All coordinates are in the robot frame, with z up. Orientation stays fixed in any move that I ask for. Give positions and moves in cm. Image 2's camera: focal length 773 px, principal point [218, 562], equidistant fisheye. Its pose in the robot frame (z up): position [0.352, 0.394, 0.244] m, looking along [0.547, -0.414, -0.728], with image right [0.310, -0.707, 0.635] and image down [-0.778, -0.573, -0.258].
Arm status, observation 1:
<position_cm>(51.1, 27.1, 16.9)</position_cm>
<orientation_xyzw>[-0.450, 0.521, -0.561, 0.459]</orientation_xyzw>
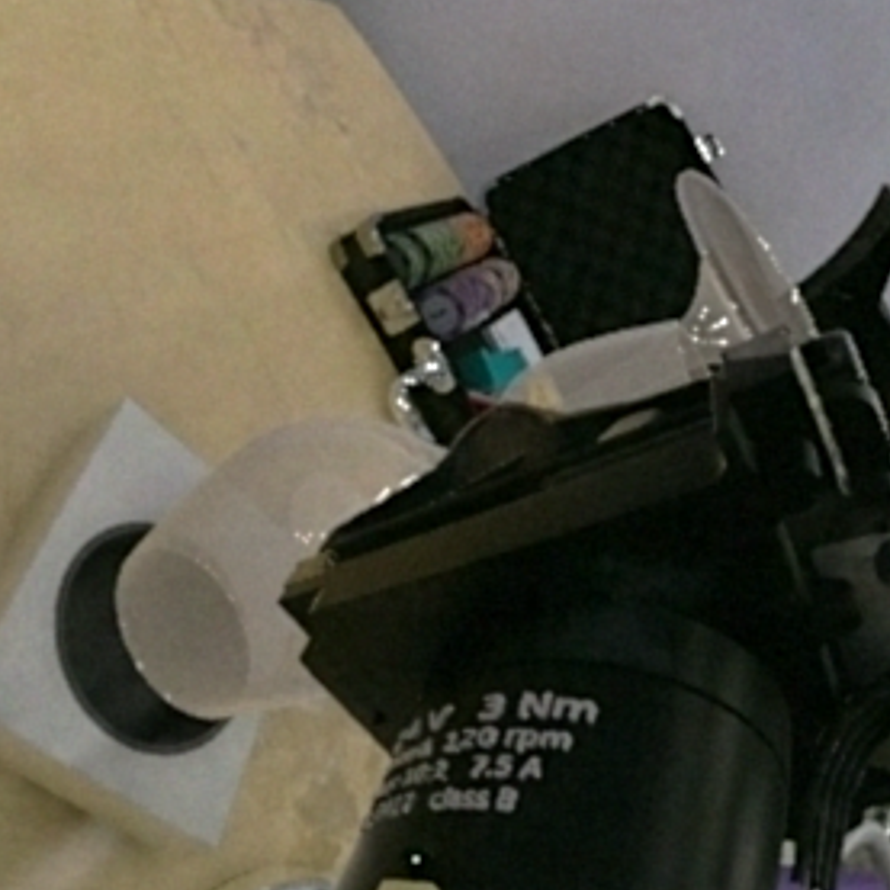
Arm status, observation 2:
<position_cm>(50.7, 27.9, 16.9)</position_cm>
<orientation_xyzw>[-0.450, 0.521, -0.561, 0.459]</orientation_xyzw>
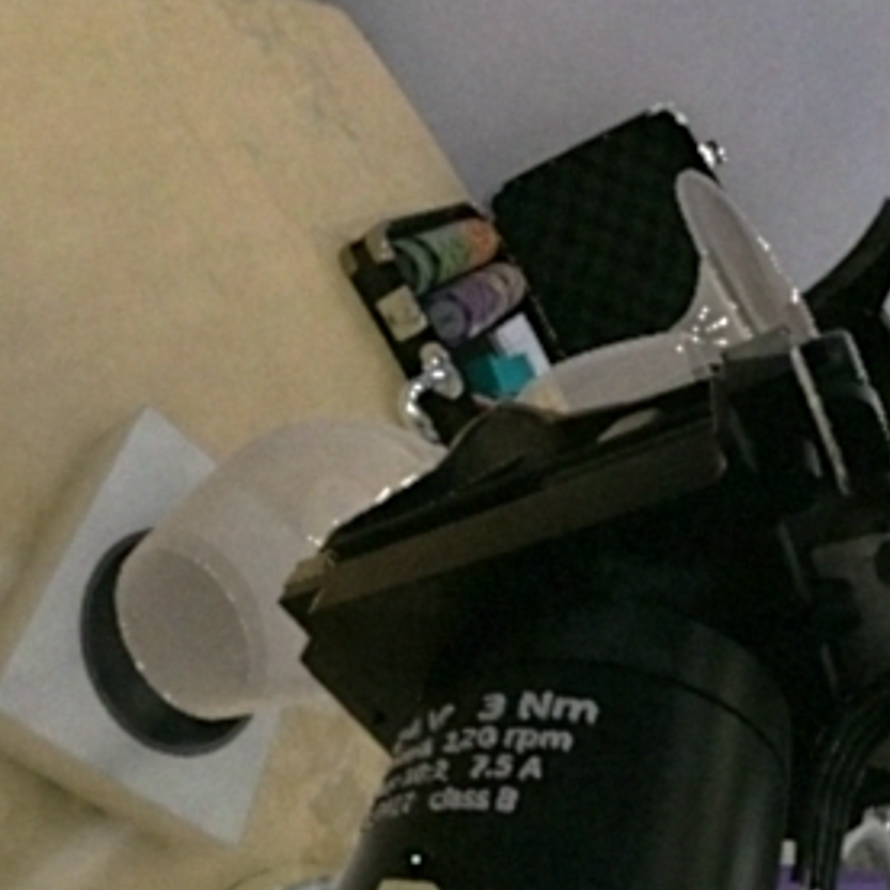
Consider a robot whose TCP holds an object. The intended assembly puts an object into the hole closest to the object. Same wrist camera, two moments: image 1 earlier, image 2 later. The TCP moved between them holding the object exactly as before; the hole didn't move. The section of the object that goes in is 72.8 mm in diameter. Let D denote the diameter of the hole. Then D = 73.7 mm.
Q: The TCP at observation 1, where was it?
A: (51.1, 27.1, 16.9)
